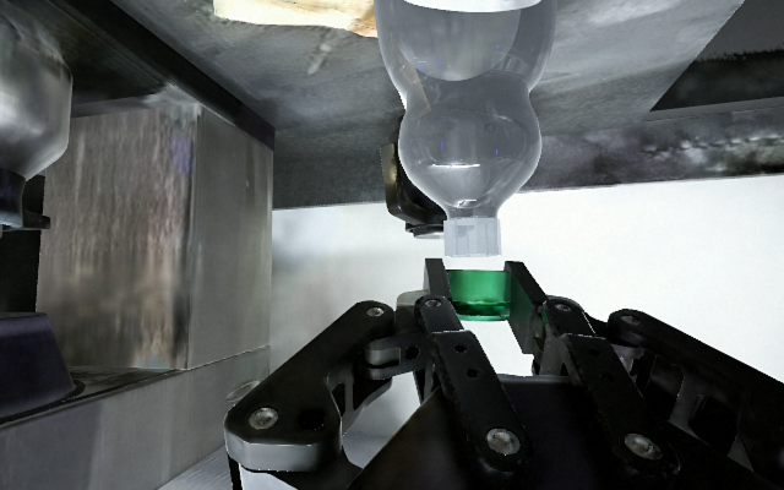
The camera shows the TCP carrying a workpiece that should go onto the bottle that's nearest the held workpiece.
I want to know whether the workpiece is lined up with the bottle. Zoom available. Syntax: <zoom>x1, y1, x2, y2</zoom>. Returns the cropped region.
<zoom>410, 240, 540, 370</zoom>
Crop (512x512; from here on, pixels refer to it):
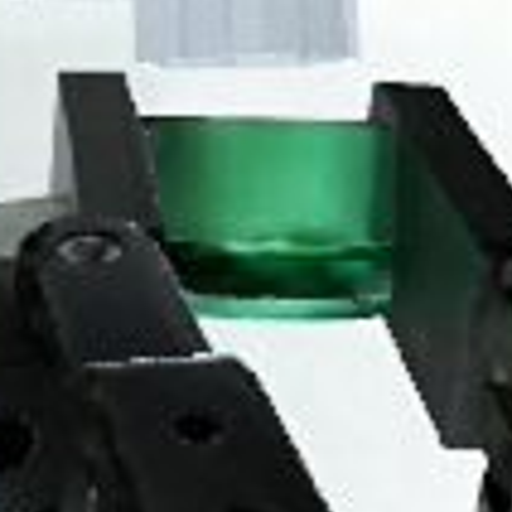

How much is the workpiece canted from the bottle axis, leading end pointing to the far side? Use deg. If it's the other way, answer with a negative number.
0
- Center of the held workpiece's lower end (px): [249, 118]
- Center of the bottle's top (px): [247, 63]
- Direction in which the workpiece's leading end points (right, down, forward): [0.02, -1.00, 0.08]
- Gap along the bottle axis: 6.5 mm
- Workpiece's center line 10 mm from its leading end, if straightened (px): [252, 212]
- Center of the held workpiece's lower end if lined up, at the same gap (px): [248, 120]
